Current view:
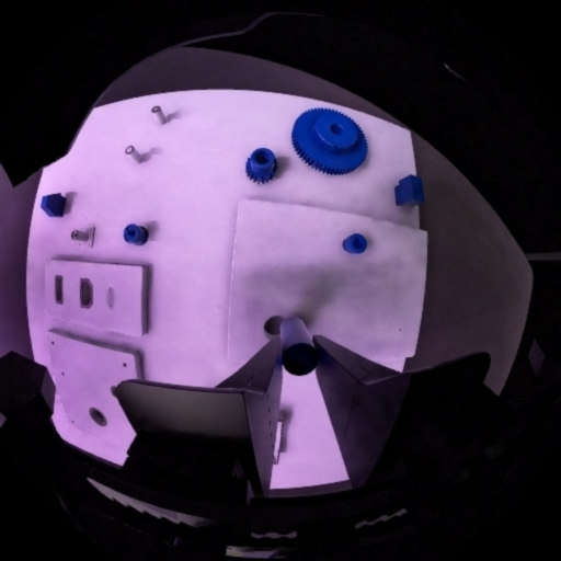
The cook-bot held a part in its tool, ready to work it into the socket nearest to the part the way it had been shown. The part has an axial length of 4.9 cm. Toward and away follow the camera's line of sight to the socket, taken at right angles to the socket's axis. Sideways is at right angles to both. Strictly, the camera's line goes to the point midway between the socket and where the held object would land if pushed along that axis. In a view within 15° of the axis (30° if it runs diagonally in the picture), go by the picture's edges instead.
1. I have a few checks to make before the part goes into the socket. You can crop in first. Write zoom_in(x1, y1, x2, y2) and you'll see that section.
zoom_in(230, 280, 340, 390)
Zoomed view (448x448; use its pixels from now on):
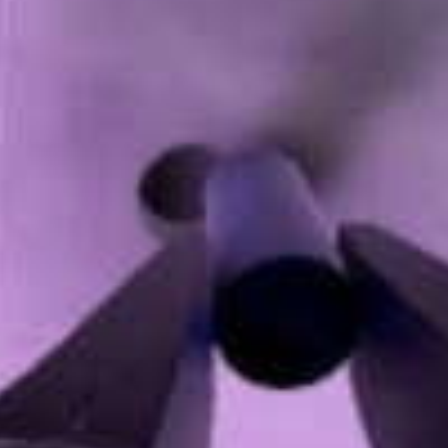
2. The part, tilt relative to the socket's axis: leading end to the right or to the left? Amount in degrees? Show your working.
Leading end at (255,196)
30 mm back along its center line: (272,262)
If it were straight, that would be at (299,256)
The difference has a component of 26.0 px to the left
At about 8.07 px/mm, that's 26.0 / 8.07 = 3.2 mm
Its tail end leans asin(3.2 / 30) = 6° that way, so its leading end points to the right
Final answer: 6° right
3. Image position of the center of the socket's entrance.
(191,196)
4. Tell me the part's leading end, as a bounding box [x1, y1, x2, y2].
[205, 147, 306, 243]
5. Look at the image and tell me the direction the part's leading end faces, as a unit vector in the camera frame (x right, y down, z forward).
[-0.01, -0.06, 1.00]
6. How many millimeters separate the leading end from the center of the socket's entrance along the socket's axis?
Unclear at this size: about 0 to 5 mm. A closer look would help.
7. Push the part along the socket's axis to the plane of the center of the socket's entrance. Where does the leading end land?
(253,192)
